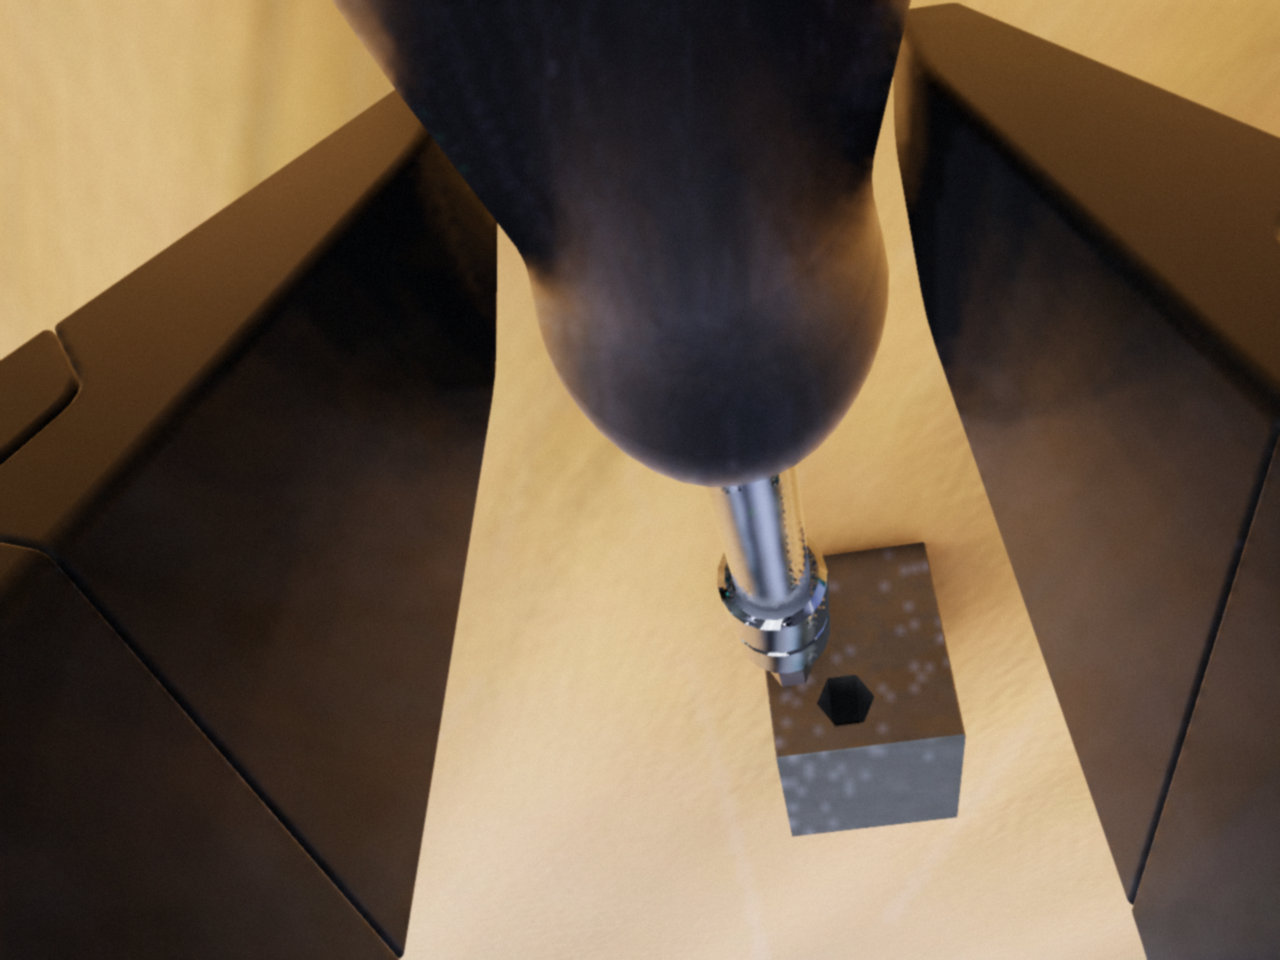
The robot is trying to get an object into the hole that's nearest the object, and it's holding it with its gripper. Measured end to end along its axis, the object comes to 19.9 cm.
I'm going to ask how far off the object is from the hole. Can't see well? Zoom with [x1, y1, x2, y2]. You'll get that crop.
[680, 490, 980, 790]
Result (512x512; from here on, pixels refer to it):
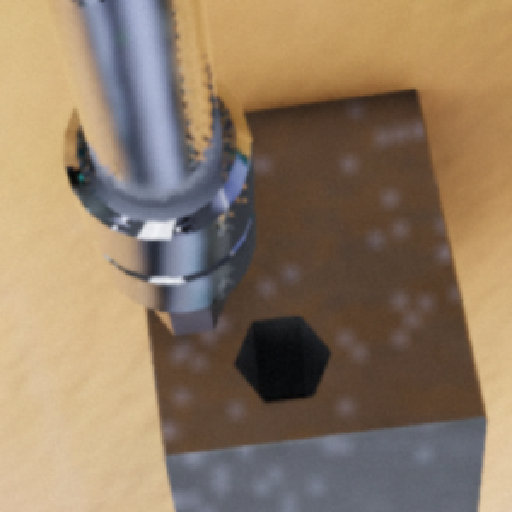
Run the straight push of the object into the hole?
No. Swing the object's rear end 11.5 deg farther from the camera, pivoting on its leading end. Shift the object 7.7 mm right and 0.8 mm farther from the camera. Then guide it straight in.
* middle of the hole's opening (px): x=282, y=358
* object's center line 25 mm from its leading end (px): x=173, y=227
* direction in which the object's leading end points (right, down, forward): [0.15, 0.36, 0.92]
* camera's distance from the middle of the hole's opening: 22.4 cm
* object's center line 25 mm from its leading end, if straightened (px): x=169, y=167
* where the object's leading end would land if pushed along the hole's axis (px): x=201, y=374
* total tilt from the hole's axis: 11.5 deg
